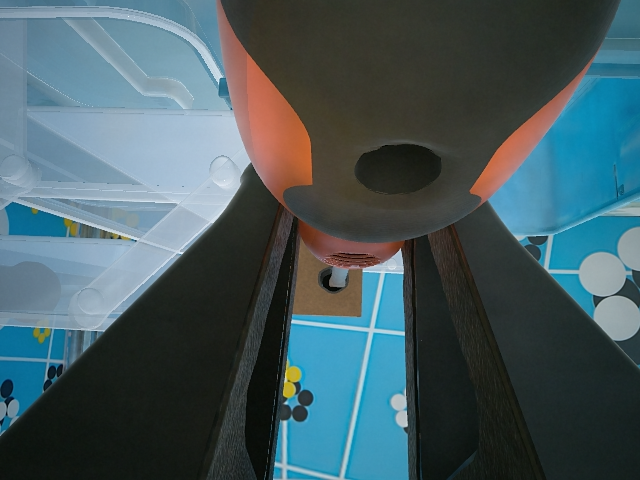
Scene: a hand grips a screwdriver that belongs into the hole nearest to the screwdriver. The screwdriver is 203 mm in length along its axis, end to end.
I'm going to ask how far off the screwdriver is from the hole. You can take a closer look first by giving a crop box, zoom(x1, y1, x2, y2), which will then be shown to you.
zoom(290, 240, 390, 340)
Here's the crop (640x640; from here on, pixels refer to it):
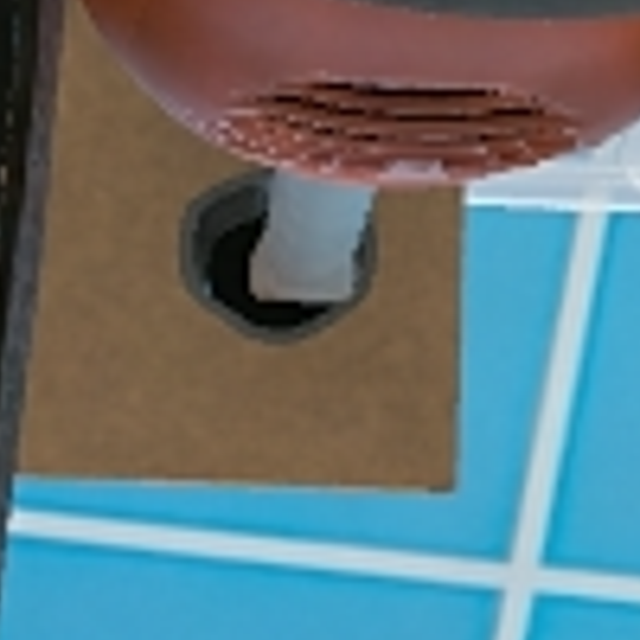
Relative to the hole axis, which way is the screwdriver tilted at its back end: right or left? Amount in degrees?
2° right
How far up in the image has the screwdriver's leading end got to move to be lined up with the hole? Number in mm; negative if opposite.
2.8
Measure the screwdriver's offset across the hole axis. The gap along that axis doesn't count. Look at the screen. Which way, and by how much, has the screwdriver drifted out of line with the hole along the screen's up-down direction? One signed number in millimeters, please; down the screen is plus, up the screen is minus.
+2.8 mm
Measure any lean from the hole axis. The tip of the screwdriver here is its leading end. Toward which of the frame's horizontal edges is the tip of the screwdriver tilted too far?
Toward the bottom edge
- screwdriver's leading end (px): (297, 295)
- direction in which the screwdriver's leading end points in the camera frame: [0.00, 0.21, 0.98]
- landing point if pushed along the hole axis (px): (297, 295)
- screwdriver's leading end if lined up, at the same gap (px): (277, 248)
